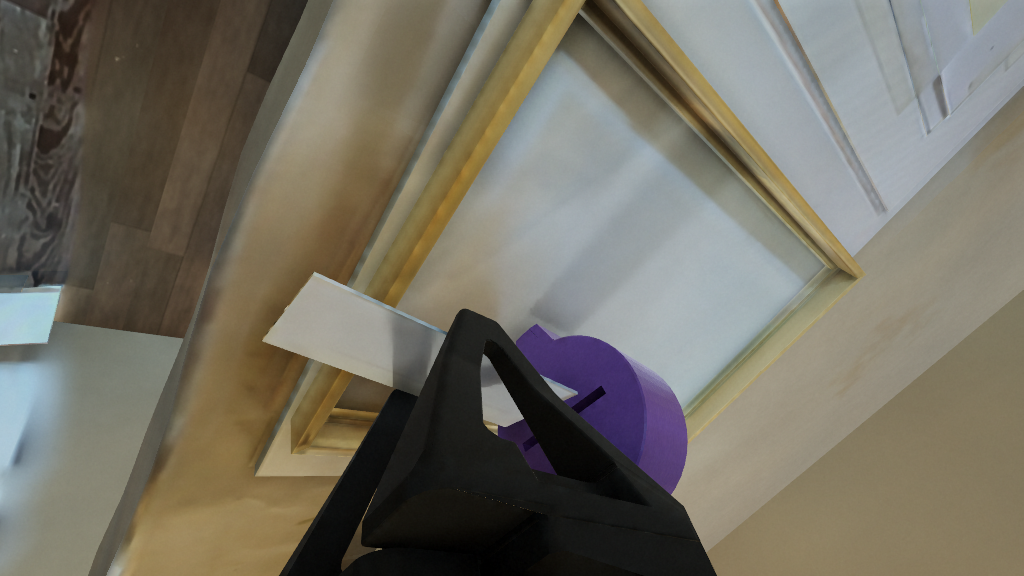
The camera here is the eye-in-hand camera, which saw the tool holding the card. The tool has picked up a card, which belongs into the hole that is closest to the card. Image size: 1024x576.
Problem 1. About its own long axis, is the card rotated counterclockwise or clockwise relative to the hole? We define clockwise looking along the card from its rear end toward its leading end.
clockwise
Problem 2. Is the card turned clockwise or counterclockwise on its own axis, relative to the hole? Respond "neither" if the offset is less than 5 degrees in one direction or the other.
clockwise
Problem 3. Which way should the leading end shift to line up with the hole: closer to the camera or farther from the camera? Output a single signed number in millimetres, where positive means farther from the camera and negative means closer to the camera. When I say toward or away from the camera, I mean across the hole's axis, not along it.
-1
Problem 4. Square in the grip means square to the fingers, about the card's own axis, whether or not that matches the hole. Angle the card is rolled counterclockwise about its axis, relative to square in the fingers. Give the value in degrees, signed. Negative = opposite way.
-16
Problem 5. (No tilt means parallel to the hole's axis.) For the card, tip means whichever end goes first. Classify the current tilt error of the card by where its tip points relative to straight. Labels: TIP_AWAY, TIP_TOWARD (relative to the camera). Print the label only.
TIP_TOWARD
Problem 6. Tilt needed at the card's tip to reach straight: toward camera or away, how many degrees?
Away, 11°
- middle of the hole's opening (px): (562, 419)
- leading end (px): (539, 410)
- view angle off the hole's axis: 37 degrees
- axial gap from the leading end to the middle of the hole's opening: 14 mm
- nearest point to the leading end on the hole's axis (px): (540, 412)
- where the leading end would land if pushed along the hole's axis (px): (561, 418)
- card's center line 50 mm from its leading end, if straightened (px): (439, 377)
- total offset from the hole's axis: 1 mm
